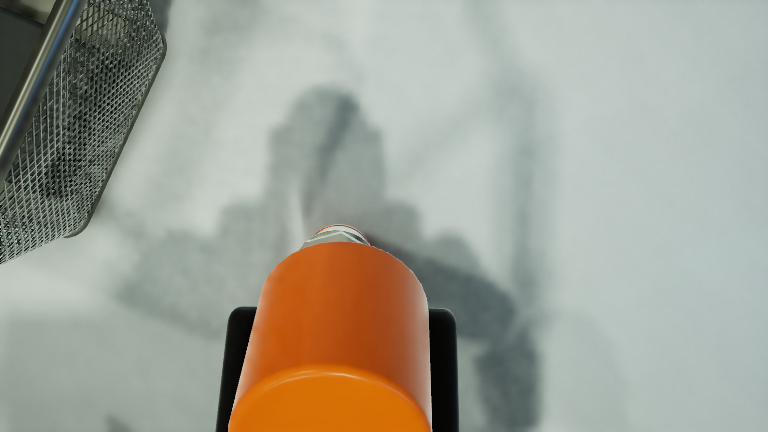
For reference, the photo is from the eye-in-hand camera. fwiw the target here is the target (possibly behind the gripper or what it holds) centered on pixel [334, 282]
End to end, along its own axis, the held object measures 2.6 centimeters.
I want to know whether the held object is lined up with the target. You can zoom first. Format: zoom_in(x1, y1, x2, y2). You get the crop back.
zoom_in(120, 92, 460, 432)
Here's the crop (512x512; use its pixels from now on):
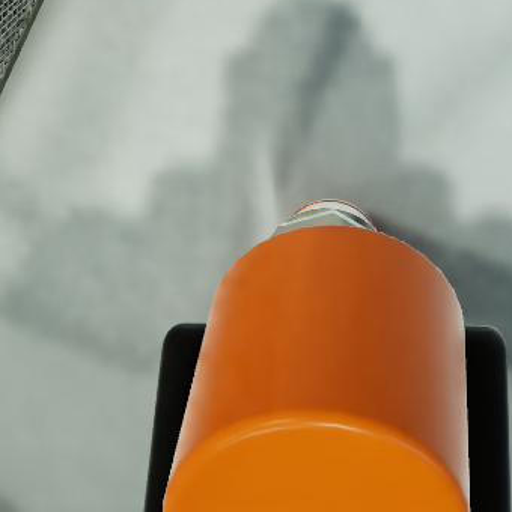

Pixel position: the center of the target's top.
(323, 287)

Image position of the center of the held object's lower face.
(337, 324)

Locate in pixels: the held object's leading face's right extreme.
(464, 328)

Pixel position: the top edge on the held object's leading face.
(331, 219)

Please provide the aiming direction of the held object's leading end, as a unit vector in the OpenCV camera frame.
[0.03, -0.53, 0.85]

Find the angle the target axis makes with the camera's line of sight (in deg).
4.4 deg

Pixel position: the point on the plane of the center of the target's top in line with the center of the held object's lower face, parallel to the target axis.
(341, 292)

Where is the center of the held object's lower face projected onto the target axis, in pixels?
(314, 318)

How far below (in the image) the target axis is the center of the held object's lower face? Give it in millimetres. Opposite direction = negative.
1

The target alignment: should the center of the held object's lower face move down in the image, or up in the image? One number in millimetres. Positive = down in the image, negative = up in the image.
-1

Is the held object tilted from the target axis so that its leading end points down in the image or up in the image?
Up

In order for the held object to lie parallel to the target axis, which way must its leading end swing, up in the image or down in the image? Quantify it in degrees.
Down, 32.4 deg

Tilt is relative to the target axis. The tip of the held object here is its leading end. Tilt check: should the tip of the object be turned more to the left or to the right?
left

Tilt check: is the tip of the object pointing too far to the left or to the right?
right

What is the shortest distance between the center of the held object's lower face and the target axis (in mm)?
2 mm
